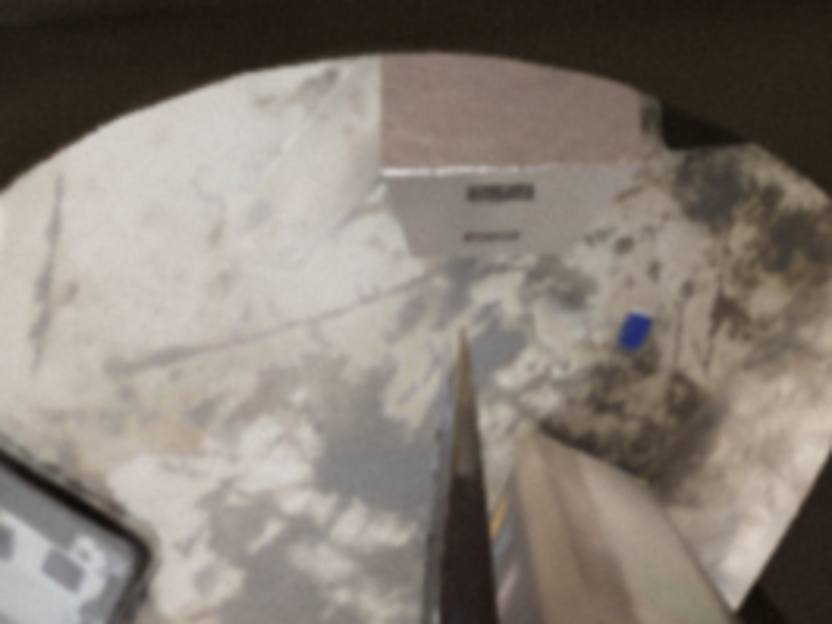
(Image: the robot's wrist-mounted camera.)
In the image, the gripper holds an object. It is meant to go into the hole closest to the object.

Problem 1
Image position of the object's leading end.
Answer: (454, 333)
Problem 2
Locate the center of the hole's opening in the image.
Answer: (502, 193)
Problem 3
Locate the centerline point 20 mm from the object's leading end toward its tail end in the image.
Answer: (457, 493)
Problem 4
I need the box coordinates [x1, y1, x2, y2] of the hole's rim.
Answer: [466, 183, 540, 202]
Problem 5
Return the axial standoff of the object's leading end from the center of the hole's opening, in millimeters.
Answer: 17.8
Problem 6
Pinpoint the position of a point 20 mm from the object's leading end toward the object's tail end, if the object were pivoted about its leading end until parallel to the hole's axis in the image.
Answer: (457, 491)
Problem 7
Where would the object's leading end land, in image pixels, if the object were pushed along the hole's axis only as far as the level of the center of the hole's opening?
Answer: (450, 194)
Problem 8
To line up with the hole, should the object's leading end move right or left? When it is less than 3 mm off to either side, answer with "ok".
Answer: right
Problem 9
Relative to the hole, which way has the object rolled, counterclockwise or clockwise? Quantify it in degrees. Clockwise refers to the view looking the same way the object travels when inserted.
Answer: 16° clockwise
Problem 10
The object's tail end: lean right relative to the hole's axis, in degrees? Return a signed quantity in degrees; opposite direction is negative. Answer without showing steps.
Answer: 0
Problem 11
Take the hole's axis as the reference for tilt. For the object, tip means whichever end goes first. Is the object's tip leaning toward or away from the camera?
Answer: It's leaning away from the camera.
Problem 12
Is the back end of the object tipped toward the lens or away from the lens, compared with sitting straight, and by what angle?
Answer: Toward the lens, 8°
